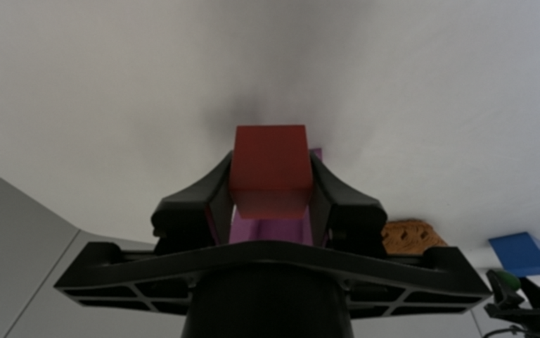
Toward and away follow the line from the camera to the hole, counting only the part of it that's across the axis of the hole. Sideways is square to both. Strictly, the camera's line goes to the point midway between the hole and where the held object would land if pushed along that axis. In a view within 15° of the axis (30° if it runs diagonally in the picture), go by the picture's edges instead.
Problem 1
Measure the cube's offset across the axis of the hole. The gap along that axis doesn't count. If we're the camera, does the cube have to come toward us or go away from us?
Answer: toward us
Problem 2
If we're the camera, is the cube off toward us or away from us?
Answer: away from us
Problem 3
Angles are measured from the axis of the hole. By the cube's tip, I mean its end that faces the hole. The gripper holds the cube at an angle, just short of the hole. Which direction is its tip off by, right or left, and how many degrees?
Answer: Left, 10 degrees
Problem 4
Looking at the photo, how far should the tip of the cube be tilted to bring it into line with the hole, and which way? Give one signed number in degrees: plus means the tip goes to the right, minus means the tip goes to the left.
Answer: 10°
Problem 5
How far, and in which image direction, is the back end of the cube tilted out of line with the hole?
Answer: 10° to the right
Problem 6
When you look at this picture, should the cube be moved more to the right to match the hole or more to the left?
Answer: left
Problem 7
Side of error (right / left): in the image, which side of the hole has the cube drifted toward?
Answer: Right
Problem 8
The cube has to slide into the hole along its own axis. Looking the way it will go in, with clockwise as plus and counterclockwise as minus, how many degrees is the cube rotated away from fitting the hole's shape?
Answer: -5°
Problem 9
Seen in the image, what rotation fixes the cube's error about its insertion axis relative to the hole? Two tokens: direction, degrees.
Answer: clockwise 5
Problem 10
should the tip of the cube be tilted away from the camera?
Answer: no
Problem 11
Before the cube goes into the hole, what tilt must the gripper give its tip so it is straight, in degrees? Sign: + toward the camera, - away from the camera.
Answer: +11°
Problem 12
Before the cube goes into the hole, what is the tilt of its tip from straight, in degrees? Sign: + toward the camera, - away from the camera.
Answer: -11°
